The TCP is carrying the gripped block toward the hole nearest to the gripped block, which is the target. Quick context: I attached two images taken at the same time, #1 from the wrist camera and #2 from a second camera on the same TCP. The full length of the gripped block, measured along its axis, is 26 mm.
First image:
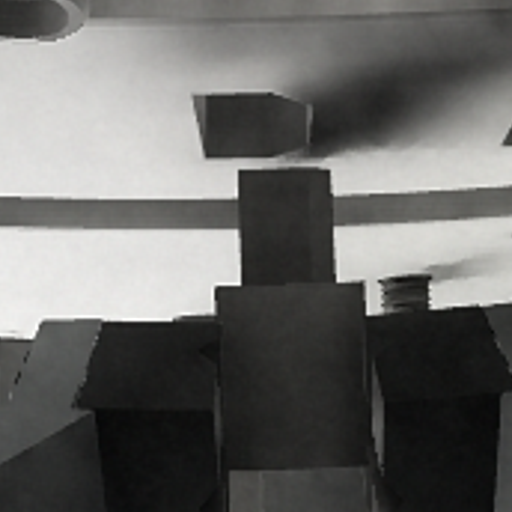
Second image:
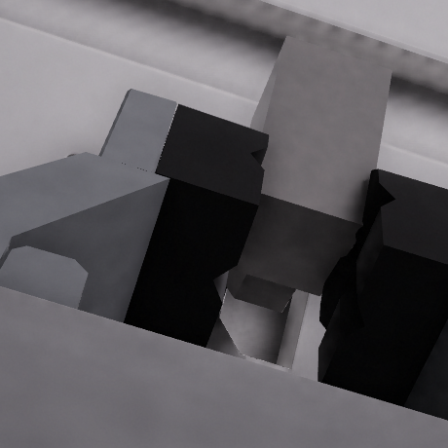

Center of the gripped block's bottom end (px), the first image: (283, 178)
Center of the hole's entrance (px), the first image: (253, 130)
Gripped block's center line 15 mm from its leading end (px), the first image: (289, 337)
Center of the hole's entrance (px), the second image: (270, 285)
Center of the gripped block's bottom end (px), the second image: (263, 244)
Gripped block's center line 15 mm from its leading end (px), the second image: (296, 180)
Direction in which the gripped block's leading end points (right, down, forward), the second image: [-0.26, 0.56, 0.79]
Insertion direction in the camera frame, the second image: [-0.23, 0.42, 0.88]
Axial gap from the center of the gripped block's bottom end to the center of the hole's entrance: 3.8 mm
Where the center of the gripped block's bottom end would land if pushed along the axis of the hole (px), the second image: (256, 254)
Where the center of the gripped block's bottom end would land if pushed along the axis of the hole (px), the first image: (282, 140)

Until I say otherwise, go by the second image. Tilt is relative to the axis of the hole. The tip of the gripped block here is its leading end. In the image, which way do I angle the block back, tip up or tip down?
Tip up

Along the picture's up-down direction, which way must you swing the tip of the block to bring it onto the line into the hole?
Upward

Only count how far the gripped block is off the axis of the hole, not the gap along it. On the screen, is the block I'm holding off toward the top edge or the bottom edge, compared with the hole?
top

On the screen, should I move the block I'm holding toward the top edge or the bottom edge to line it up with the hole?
bottom

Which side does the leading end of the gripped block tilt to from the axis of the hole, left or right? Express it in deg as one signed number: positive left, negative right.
2

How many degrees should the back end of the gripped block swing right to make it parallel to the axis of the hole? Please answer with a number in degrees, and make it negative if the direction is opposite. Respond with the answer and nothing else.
-2

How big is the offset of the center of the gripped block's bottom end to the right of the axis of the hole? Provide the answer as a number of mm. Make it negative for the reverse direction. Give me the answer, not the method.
-1.8

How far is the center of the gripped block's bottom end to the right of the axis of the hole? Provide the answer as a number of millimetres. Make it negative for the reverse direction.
-1.8

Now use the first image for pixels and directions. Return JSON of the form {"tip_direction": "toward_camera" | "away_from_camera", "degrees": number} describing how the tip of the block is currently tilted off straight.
{"tip_direction": "toward_camera", "degrees": 10}

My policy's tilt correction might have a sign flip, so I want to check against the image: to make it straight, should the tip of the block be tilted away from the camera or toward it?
The tip should be tilted away from the camera.

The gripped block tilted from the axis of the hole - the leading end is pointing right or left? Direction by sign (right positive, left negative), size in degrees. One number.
-1
